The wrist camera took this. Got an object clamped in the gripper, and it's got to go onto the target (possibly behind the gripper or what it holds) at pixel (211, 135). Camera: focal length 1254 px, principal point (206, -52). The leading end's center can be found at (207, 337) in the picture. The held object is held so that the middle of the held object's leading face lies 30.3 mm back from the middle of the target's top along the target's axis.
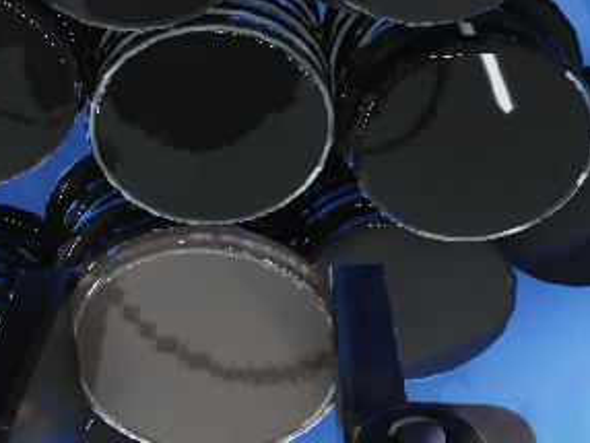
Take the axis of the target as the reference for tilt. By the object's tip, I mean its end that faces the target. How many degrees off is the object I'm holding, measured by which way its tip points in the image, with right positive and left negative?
4°

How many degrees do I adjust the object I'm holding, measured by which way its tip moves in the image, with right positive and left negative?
-4°

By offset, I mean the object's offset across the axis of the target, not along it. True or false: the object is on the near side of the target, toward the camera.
False

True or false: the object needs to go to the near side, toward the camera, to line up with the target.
True

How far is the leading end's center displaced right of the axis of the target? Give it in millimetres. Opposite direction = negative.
-1.1

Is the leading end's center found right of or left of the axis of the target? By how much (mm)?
left, 1.1 mm
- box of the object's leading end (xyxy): [65, 223, 349, 439]
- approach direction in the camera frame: [-0.01, -0.47, 0.88]
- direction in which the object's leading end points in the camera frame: [0.07, -0.44, 0.89]
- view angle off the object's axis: 44°
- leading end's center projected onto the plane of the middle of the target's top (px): (205, 186)
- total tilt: 5°
